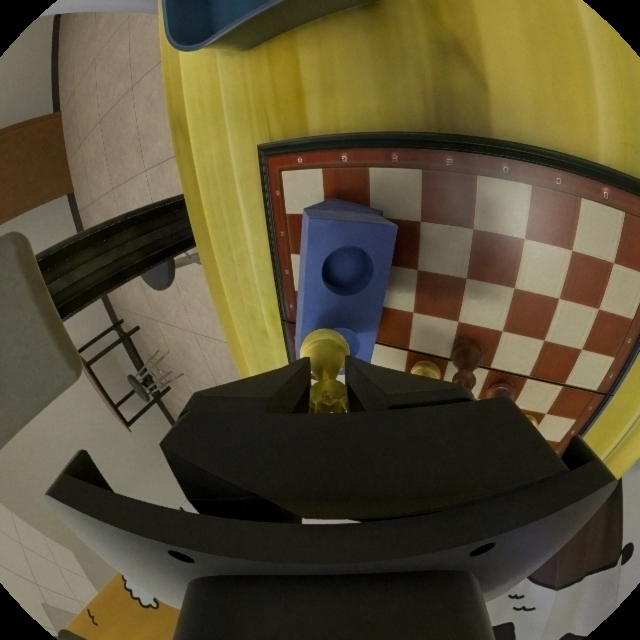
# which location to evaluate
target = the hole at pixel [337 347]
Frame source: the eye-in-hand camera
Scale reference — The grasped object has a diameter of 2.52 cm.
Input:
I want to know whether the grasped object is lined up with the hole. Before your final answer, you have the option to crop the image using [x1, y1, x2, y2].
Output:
[250, 240, 440, 430]
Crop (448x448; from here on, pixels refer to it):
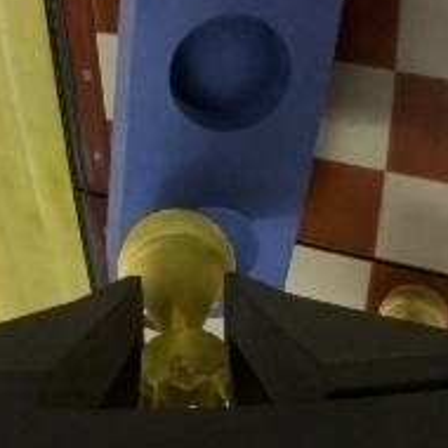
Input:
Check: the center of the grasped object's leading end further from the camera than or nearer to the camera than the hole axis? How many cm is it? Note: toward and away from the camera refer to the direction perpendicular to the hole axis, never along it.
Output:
nearer, 1.66 cm
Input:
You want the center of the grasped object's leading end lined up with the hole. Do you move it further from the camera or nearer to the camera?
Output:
further
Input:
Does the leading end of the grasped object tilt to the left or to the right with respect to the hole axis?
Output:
right
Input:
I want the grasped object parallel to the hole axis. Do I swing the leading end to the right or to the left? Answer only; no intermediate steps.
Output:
left
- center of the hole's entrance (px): [206, 253]
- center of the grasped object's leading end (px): [174, 249]
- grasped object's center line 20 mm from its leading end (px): [180, 311]
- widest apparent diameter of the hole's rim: 110 px
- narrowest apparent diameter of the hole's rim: 87 px
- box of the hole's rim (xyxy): [151, 206, 259, 296]
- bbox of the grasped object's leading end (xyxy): [122, 206, 226, 289]
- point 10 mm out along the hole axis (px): [214, 277]
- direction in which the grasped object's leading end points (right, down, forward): [-0.04, -0.54, 0.84]
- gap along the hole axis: 1.70 cm
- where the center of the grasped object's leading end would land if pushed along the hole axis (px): [164, 210]
